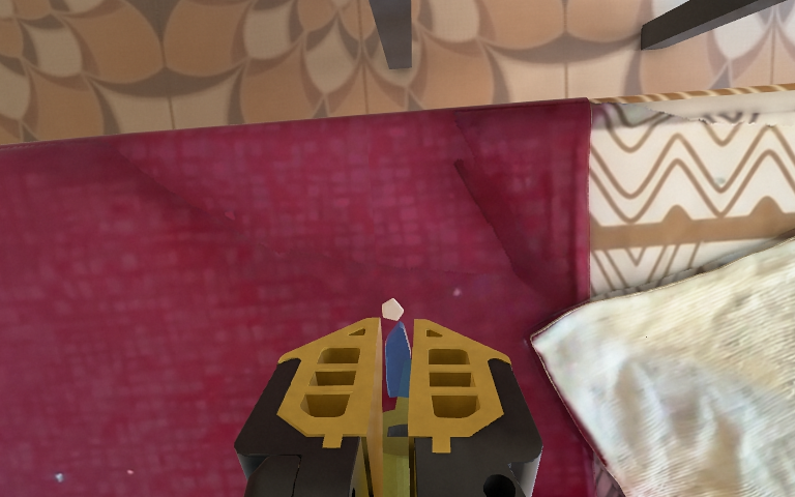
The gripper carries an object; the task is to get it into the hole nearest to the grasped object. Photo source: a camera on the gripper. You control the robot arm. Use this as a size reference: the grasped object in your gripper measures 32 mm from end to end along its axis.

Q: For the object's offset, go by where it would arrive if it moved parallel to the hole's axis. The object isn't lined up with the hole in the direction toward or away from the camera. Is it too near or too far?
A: Too near
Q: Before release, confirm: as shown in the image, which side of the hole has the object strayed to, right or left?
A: Left
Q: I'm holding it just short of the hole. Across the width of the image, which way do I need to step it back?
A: To the right.
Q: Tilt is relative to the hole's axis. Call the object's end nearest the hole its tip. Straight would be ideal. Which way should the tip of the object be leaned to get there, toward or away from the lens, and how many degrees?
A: Toward the lens, 23°
